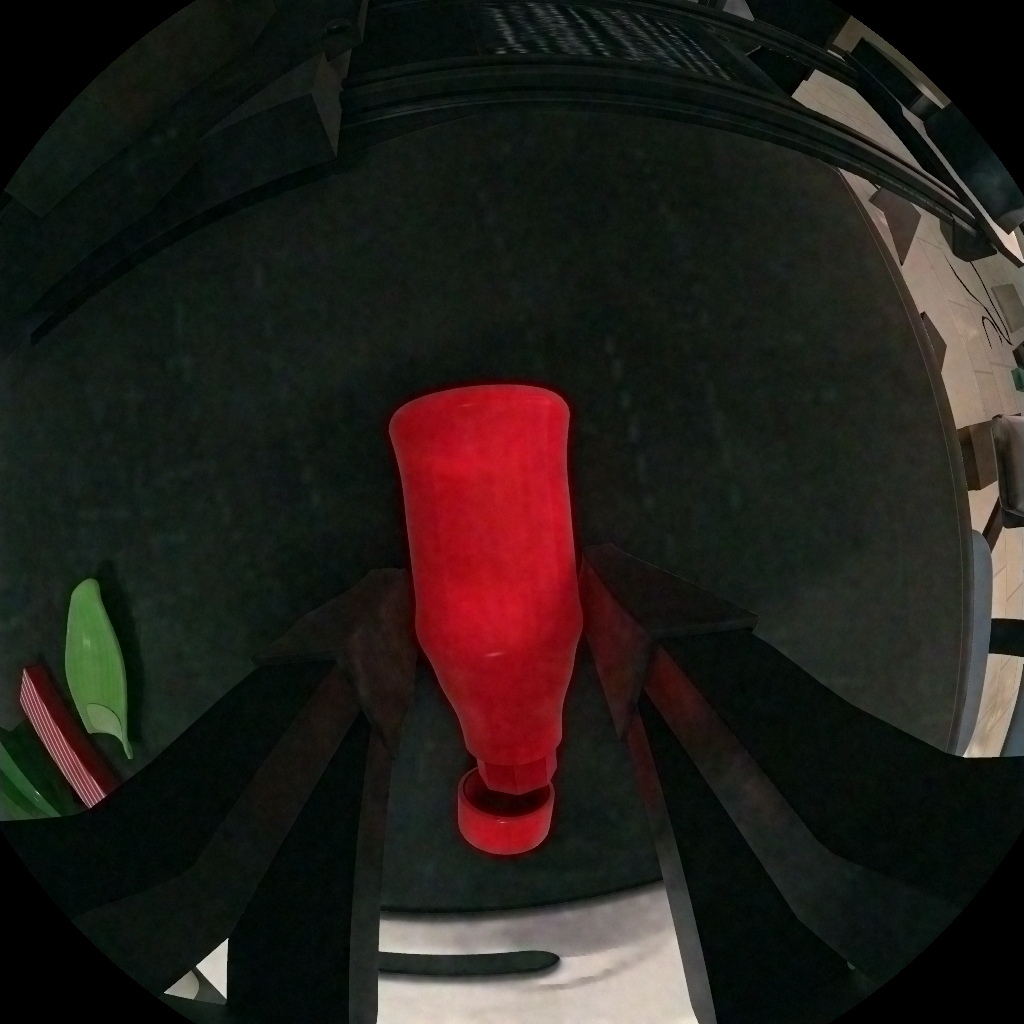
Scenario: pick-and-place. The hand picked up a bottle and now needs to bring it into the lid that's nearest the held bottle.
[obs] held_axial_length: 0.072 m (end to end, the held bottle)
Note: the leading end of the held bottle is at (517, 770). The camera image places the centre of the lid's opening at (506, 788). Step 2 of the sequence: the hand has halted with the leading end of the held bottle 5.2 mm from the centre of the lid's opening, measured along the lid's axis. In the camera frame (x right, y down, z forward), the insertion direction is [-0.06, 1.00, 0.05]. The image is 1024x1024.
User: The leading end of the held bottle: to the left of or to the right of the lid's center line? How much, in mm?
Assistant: 2 mm right
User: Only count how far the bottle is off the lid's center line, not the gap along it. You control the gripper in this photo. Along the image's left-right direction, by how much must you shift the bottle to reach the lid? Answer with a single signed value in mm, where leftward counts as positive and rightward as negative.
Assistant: +2 mm
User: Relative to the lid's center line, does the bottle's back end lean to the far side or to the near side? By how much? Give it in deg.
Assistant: 1 deg to the near side
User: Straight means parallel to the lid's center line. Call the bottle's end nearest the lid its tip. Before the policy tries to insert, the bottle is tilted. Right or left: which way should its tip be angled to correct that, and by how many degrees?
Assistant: Left, 9 degrees
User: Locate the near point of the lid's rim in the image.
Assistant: (503, 815)
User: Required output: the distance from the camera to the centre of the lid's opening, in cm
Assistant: 9.3 cm
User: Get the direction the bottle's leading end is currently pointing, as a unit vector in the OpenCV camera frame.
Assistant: [0.10, 0.99, 0.06]
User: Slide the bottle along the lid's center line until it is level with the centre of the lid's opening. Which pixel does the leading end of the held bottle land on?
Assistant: (516, 788)
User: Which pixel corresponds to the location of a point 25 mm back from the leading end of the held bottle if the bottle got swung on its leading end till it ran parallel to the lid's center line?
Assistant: (526, 664)
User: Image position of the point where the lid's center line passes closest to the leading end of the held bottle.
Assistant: (507, 770)
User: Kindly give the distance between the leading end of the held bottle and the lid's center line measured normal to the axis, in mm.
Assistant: 2
